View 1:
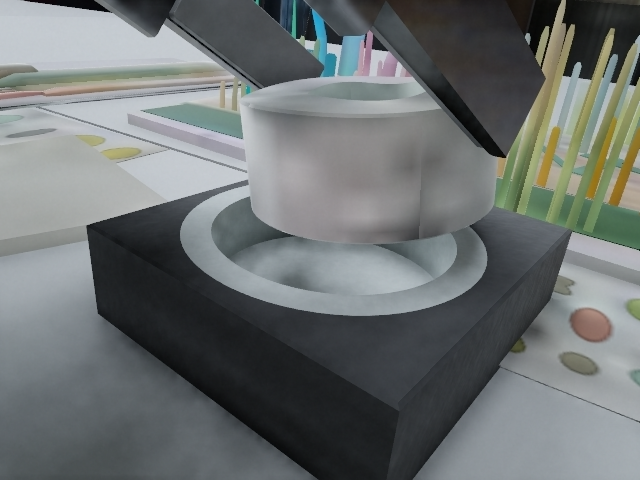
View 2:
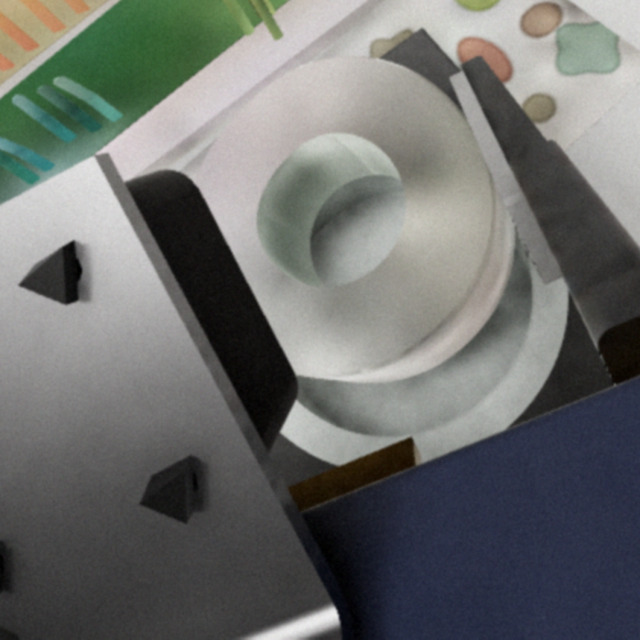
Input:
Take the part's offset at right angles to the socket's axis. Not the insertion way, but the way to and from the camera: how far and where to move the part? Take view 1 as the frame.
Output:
6.0 mm closer to the camera
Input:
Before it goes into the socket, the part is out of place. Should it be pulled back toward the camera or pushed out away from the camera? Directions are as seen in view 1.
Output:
Pulled back
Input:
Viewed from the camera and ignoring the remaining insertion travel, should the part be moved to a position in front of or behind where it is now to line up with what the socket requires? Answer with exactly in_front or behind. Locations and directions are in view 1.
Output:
in_front
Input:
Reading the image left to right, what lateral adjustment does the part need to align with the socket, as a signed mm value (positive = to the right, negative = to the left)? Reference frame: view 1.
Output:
-8.7 mm
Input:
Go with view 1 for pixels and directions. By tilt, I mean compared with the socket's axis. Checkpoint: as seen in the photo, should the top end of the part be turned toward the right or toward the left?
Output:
right
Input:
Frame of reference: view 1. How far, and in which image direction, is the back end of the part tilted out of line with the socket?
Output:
7.7° to the left
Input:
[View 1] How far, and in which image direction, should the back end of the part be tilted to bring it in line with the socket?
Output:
7.7° to the right
